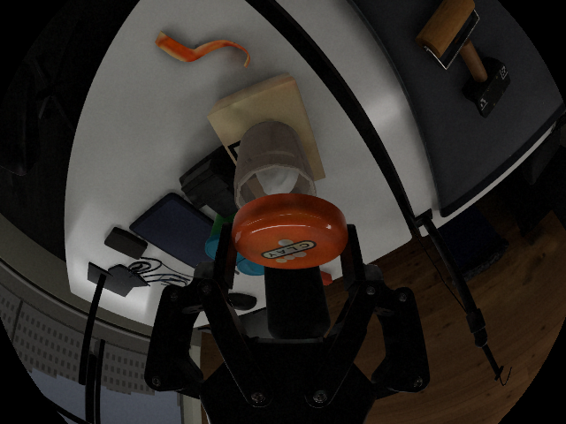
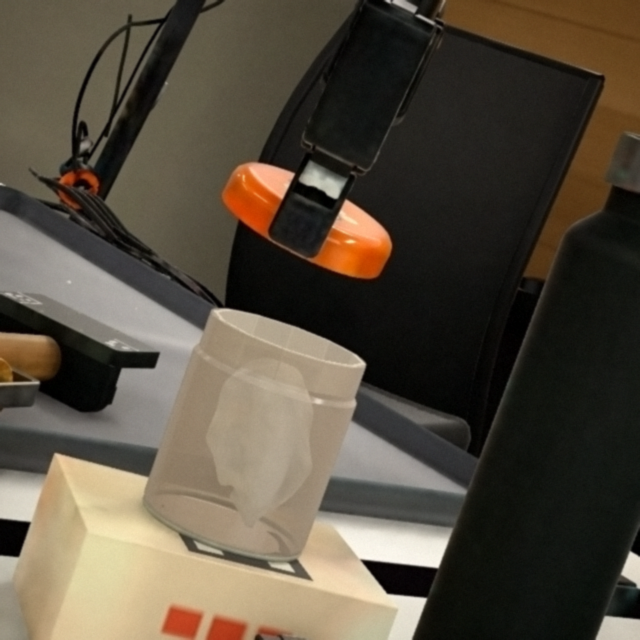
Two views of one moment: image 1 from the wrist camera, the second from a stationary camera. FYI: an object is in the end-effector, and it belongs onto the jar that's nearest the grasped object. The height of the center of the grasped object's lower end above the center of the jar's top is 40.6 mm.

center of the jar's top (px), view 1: [276, 199]
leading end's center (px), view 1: [289, 229]
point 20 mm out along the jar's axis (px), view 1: [278, 217]
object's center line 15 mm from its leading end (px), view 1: [289, 250]
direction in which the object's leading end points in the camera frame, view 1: [0.03, -0.81, 0.59]
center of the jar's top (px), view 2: [289, 337]
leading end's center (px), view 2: [300, 234]
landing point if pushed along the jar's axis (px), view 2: [268, 327]
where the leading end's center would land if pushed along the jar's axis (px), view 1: [283, 189]
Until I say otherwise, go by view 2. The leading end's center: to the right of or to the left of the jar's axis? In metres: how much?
left, 0.0096 m
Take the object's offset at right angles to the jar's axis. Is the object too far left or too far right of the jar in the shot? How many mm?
Left, 9.6 mm
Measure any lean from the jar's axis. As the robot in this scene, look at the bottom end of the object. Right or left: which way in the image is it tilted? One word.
left
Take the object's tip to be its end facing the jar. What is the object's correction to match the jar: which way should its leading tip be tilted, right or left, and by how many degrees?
Right, 8 degrees
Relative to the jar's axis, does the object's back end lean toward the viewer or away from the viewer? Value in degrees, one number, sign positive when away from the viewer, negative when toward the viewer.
-7
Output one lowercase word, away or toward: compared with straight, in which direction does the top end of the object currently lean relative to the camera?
toward
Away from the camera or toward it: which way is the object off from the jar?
away
